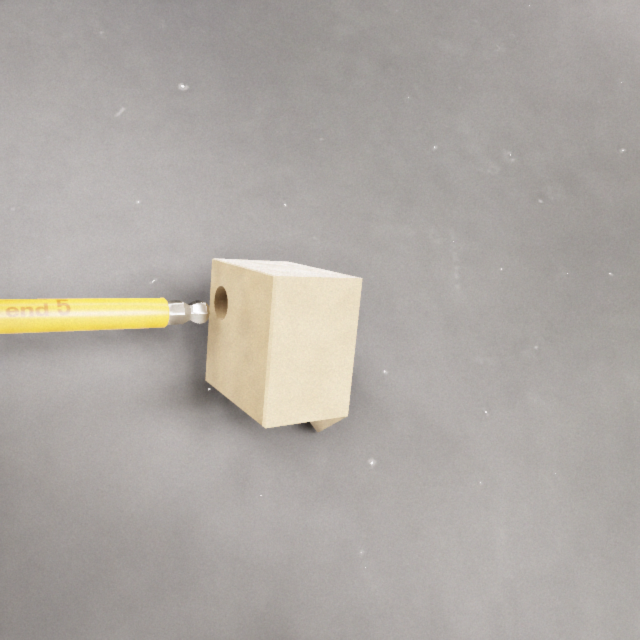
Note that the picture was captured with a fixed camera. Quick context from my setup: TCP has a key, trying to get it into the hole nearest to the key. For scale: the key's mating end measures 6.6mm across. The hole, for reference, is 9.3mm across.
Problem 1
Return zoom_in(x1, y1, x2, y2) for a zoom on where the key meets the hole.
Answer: zoom_in(100, 210, 250, 360)
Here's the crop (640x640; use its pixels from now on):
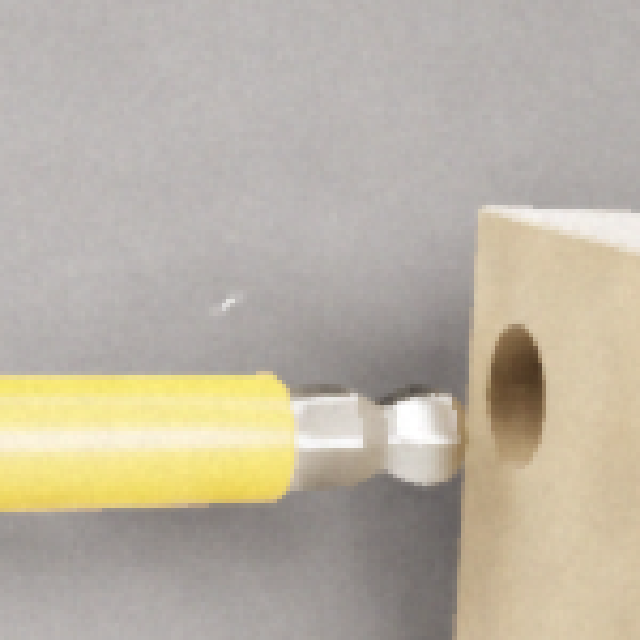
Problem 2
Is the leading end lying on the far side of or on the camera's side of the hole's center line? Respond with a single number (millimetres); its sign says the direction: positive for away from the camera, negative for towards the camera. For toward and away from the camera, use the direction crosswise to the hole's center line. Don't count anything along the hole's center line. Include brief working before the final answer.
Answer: Leading end at (454, 433), hole at (515, 396)
Gap along the axis ≈ 2.4 mm
Pushed straight in, it lands at (490, 433)
Its miss has a component of 25.5 px away from the camera
Scale that way ≈ 6.08 px/mm
Offset = 25.5 / 6.08 = 4.2 mm
So: 4.2
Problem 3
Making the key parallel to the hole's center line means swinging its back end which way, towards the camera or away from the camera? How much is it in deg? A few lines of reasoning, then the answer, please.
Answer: If it were straight, the key would be seen about 69° from end-on
It's seen about 68° from end-on
Its back end leans 69 - 68 = 1° towards the camera, so its leading end points away from the camera
So: away, 1°
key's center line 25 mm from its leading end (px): (44, 443)
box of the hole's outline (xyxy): [487, 323, 545, 470]
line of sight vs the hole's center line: 67°
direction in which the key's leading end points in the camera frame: [0.83, -0.03, 0.56]
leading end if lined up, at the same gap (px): (479, 397)
